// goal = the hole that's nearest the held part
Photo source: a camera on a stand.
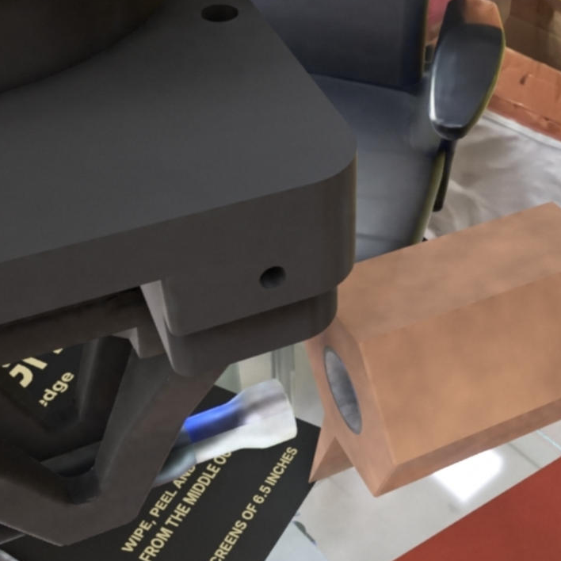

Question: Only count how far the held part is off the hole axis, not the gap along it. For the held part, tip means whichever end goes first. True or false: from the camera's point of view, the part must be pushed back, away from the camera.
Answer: True
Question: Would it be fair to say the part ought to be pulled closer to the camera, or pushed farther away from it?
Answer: pushed
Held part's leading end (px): [285, 407]
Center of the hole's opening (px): [342, 389]
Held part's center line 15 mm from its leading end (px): [213, 433]
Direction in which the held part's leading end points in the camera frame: [0.89, -0.29, 0.34]
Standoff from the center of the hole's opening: 12.4 mm
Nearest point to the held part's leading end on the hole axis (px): [285, 410]
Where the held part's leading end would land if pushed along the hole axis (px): [342, 386]
